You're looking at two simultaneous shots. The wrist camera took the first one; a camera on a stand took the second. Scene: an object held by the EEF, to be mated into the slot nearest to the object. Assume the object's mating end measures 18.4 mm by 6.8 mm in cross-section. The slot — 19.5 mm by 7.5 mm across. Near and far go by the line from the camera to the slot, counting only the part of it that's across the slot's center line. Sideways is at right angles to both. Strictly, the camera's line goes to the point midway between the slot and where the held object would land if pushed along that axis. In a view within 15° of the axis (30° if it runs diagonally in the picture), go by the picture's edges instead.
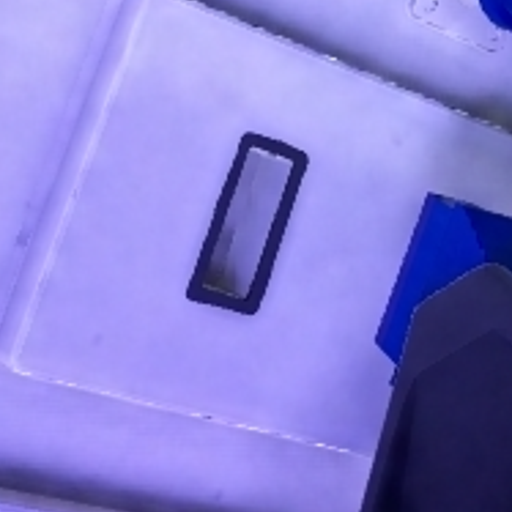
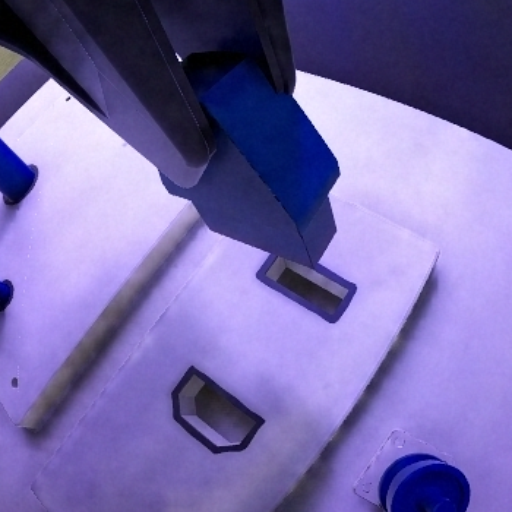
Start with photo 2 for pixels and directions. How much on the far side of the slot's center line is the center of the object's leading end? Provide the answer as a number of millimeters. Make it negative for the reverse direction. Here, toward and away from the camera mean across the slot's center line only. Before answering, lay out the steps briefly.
Photo 2: leading end at (269, 230), slot at (305, 281)
Photo 1: leading end at (425, 272), slot at (249, 223)
Let g be the gap along the axis, d the offset away from photo 2's camera, and s the offset to the right in photo 2
s ≈ -3.6 mm
In photo 2 it looks 8.3 mm out along the axis: 0.35 g + 0.93 d + 0.06 s = 8.3
In photo 1 it looks 20.9 mm out along the axis: 0.46 g - 0.59 d - 0.66 s = 20.9
Solving: g = 35.1 mm, d = -4.0 mm
Answer: -4.0
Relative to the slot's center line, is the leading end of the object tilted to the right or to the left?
right
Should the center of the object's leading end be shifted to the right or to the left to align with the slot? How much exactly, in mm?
right, 3.6 mm
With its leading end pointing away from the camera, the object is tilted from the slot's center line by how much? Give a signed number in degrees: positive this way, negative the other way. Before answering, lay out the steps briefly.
Leading end at (269, 230)
20 mm back along its center line: (215, 114)
If it were straight, that would be at (233, 133)
The difference has a component of 26.9 px further from the camera
At about 6.43 px/mm, that's 26.9 / 6.43 = 4.2 mm
Its back end leans asin(4.2 / 20) = 12° that way, so its leading end points nearer to the camera
Answer: -12
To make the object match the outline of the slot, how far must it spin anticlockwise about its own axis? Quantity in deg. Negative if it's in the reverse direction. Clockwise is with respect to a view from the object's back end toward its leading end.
-5
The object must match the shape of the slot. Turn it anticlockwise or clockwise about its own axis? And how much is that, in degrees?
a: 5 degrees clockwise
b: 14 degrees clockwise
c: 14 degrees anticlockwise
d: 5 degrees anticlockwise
a
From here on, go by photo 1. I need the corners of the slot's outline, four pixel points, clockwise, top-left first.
(250, 144), (297, 161), (249, 301), (200, 286)
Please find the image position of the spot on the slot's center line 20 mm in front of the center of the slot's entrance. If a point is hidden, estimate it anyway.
(322, 246)
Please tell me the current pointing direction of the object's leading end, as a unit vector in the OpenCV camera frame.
[-0.43, -0.17, 0.89]
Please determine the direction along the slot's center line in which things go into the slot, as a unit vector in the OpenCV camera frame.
[-0.57, -0.01, 0.82]
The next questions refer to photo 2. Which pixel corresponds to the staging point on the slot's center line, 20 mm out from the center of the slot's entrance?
(297, 244)
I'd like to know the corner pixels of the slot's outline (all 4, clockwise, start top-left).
(281, 250), (350, 289), (332, 316), (263, 274)
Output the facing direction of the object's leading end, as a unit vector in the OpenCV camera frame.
[0.32, 0.64, 0.70]
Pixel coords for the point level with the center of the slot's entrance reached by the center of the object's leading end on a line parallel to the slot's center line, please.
(295, 302)
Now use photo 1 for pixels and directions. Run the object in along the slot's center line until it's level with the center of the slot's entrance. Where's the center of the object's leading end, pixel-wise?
(285, 229)
